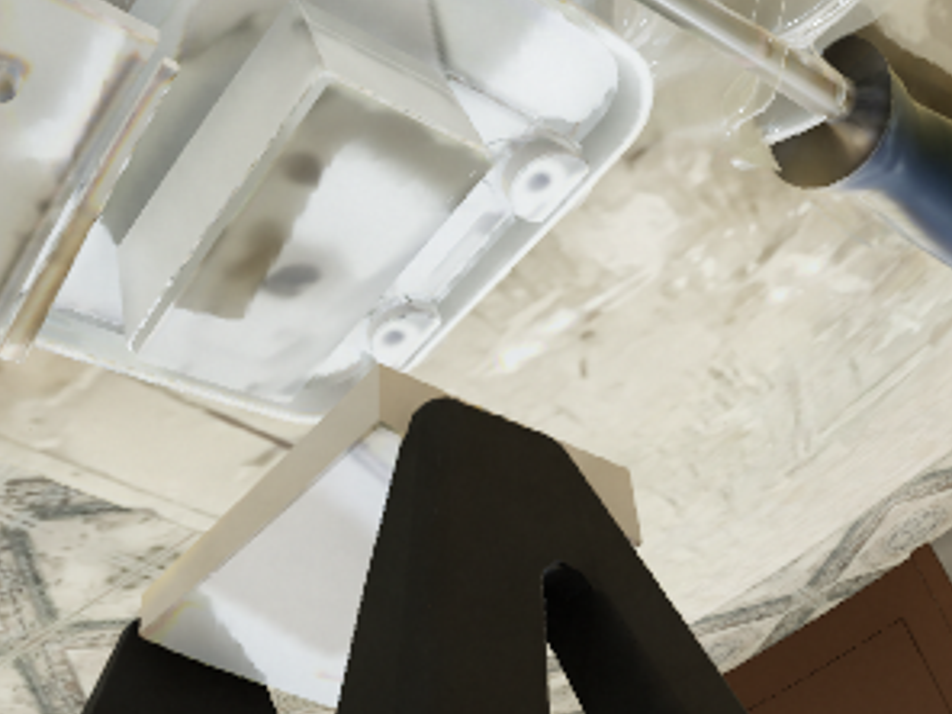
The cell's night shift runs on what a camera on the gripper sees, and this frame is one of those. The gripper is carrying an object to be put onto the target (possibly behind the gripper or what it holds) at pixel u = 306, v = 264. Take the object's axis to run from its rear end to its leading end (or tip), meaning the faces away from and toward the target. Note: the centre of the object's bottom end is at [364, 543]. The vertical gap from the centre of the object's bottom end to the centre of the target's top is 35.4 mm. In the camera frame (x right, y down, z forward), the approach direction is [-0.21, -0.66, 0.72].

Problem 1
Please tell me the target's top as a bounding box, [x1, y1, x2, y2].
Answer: [131, 72, 503, 407]
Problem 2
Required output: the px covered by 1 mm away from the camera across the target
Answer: 6.3
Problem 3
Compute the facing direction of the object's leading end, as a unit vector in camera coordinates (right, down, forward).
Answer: [0.00, -0.67, 0.74]
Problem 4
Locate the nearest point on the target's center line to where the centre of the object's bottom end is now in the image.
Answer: [367, 518]
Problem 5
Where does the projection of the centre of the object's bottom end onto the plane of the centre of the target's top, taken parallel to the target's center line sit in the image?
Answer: [306, 291]
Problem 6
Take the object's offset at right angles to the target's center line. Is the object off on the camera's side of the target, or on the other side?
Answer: the other side
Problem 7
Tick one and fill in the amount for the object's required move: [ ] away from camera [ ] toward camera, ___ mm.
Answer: Toward camera, 4.3 mm
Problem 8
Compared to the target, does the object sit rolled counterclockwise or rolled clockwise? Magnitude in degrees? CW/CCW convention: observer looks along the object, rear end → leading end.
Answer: Counterclockwise, 3°
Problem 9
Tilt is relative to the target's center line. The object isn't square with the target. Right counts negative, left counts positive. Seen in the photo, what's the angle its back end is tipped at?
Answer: 12°
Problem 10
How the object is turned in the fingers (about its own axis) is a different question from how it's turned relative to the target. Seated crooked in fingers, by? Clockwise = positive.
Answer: -6°
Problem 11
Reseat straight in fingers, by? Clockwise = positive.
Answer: +6°
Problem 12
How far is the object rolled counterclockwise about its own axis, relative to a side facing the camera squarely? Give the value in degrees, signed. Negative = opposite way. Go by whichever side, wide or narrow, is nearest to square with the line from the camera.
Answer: -31
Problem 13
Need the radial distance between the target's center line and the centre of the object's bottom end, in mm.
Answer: 4.4 mm
